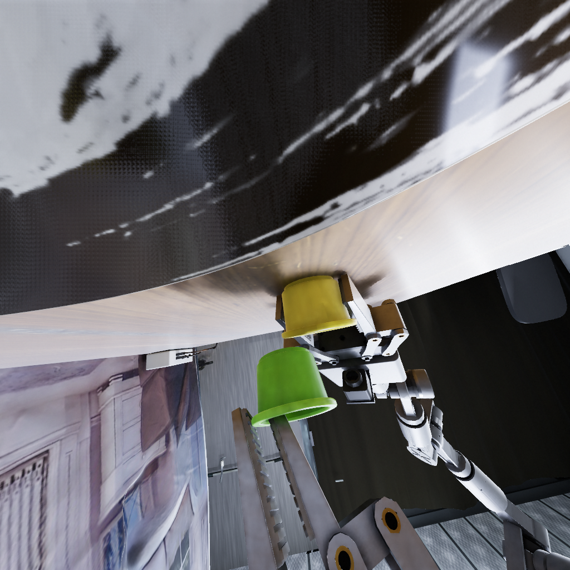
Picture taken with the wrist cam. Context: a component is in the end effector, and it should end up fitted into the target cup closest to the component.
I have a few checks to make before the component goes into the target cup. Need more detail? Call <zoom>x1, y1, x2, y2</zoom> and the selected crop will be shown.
<zoom>150, 240, 410, 500</zoom>
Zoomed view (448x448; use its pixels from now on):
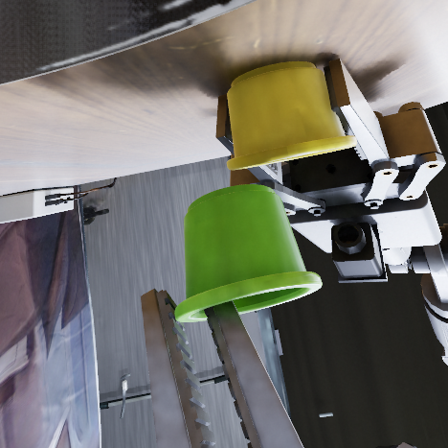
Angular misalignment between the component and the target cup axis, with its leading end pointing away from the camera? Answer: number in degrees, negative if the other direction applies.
+24
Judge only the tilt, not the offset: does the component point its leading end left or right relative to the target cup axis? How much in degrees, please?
3 degrees left
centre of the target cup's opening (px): (291, 158)
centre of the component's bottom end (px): (232, 203)
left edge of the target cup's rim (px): (239, 168)
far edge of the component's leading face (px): (238, 216)
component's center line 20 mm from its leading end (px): (242, 258)
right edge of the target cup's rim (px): (344, 148)
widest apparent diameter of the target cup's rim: 108 px
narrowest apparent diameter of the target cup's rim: 1 px
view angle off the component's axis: 71 degrees
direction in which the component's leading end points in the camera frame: [-0.18, -0.74, 0.65]
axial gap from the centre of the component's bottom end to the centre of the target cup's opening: 13.1 mm
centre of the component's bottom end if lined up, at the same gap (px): (298, 190)
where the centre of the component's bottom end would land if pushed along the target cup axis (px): (226, 170)
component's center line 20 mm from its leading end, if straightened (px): (241, 257)
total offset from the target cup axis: 28.1 mm
